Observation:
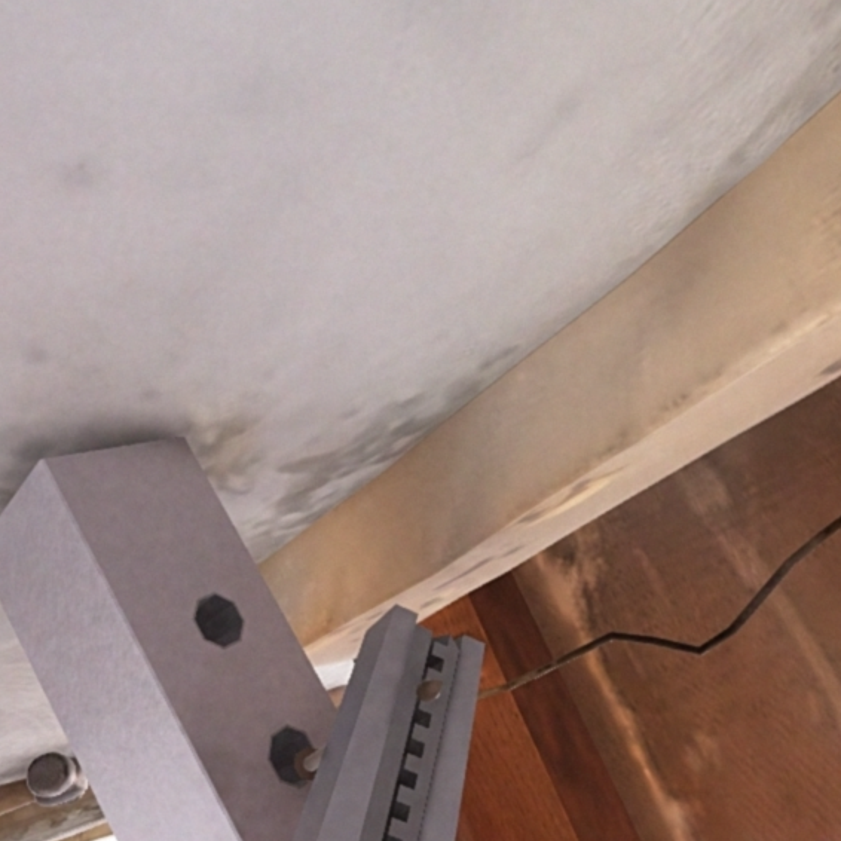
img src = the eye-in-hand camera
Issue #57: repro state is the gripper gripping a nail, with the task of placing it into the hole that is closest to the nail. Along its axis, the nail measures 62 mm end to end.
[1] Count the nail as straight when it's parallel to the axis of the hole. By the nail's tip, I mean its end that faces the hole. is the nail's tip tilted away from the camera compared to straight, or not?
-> yes

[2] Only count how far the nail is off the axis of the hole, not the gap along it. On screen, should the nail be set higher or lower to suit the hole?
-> higher

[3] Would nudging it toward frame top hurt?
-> No
